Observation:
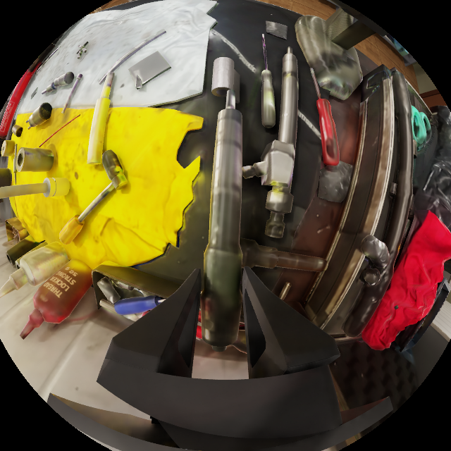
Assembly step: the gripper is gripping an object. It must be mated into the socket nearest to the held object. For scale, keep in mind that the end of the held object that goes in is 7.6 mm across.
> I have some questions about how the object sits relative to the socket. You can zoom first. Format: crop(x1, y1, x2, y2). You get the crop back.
crop(180, 60, 280, 160)
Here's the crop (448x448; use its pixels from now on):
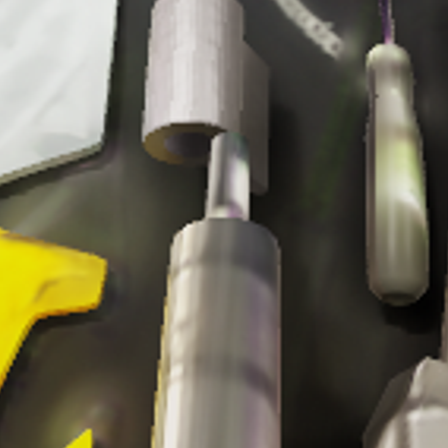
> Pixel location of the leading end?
(230, 142)
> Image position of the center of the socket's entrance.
(191, 145)
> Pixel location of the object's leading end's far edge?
(229, 154)
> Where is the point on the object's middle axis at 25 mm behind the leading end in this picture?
(226, 234)
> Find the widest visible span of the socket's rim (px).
54
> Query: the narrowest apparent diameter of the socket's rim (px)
24
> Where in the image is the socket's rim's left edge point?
(163, 144)
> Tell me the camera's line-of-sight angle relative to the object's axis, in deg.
45
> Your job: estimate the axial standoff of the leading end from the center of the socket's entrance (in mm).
1.6
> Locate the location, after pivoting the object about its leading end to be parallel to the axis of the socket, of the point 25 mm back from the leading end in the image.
(227, 251)
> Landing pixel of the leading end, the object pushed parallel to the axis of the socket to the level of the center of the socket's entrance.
(230, 136)
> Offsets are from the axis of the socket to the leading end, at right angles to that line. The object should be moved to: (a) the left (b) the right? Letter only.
a
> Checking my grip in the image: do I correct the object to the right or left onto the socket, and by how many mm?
Left, 7.6 mm
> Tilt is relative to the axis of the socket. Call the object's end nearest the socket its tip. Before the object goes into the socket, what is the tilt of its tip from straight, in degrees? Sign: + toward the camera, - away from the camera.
-15°
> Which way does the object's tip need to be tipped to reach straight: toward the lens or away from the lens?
Toward the lens, by 15°.
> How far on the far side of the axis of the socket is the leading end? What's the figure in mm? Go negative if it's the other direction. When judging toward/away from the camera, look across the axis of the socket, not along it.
-4.3
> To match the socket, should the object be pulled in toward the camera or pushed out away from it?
Pushed out
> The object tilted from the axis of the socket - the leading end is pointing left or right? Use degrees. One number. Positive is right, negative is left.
1
